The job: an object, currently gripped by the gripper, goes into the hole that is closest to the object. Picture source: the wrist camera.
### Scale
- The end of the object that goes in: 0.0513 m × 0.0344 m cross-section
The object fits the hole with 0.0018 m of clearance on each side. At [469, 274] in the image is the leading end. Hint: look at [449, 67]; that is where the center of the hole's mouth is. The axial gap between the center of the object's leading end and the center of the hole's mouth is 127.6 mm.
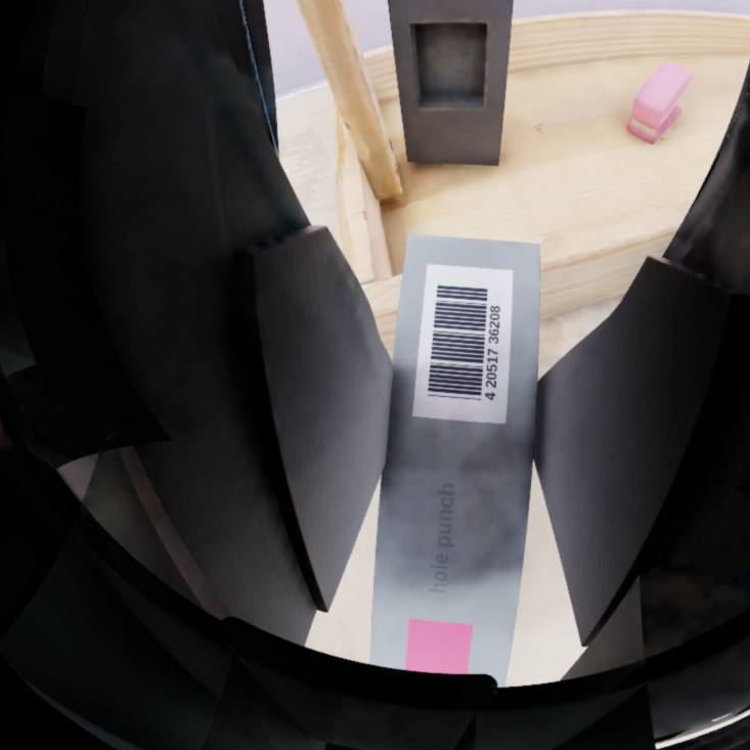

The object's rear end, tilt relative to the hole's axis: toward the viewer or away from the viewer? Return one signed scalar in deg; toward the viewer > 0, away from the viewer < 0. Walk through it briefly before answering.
If it were straight, the object would be seen about 59° from end-on
It's seen about 68° from end-on
Its rear end leans 68 - 59 = 9° away from the viewer, so its leading end points toward the viewer
Answer: -9

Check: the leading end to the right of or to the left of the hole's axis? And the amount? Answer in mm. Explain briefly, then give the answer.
Leading end at [469, 274], hole at [449, 67]
Gap along the axis ≈ 127.6 mm
Pushed straight in, it lands at [482, 68]
Its miss has a component of 33.8 px to the right
Scale that way ≈ 1.91 px/mm
Offset = 33.8 / 1.91 = 17.7 mm
Answer: 17.7 mm right

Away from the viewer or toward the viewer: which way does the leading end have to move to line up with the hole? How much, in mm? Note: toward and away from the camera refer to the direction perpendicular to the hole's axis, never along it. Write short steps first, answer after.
Leading end at [469, 274], hole at [449, 67]
Gap along the axis ≈ 127.6 mm
Pushed straight in, it lands at [482, 68]
Its miss has a component of 3.4 px toward the viewer
Scale that way ≈ 1.58 px/mm
Offset = 3.4 / 1.58 = 2.2 mm
Answer: 2.2 mm away

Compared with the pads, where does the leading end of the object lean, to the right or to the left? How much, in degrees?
1° right

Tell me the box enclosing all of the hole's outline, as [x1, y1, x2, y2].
[409, 22, 487, 109]

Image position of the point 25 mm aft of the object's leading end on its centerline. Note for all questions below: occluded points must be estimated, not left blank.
[463, 353]

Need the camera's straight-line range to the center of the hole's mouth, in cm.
22.1 cm

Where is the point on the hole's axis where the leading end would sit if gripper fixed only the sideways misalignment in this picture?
[413, 271]

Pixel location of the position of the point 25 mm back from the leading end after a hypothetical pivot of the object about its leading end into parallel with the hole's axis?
[464, 349]
